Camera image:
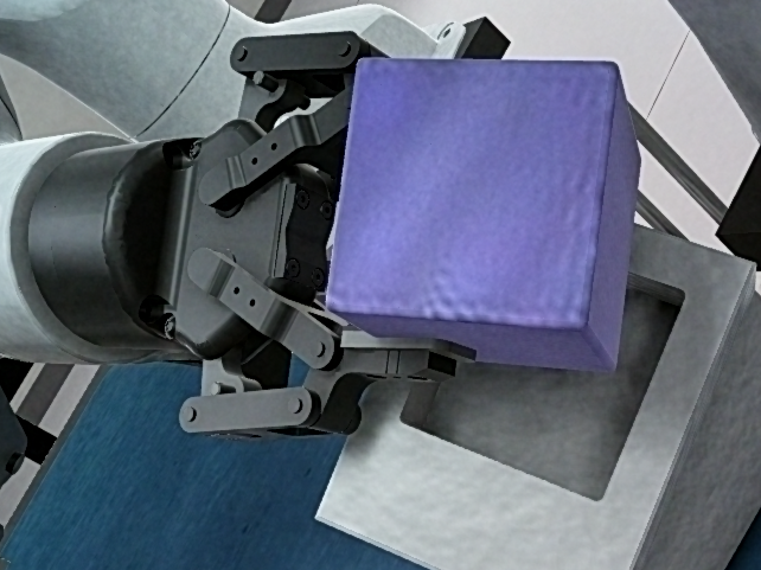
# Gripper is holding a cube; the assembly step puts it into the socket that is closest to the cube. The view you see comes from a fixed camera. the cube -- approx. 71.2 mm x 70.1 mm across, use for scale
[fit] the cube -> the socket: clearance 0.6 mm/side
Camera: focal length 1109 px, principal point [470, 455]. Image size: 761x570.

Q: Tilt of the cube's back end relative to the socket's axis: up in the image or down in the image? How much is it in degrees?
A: down, 1°
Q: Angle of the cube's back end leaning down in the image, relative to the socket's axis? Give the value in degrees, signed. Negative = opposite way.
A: 1
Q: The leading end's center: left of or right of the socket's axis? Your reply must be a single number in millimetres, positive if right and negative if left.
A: -6
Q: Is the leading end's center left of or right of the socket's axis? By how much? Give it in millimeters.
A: left, 6 mm
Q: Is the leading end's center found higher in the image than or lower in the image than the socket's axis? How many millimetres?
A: higher, 33 mm
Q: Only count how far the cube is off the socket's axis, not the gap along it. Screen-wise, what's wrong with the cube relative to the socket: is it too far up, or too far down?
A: It's too far up on the screen.
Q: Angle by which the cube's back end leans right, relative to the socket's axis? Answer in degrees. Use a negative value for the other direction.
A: 0
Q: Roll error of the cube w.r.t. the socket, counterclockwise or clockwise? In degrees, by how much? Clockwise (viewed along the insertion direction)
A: counterclockwise, 15°
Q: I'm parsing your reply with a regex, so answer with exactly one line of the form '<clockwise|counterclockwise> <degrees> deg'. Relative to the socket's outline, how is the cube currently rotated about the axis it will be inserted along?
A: counterclockwise 15 deg
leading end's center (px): [520, 257]
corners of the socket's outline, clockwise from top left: [478, 219], [687, 291], [601, 503], [397, 421]
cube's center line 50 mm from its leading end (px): [486, 212]
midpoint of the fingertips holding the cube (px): [472, 229]
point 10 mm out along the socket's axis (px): [533, 352]
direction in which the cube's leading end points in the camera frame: [0.23, 0.08, 0.97]
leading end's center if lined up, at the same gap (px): [538, 357]
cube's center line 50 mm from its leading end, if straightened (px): [485, 211]
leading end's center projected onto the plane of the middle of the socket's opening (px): [520, 258]
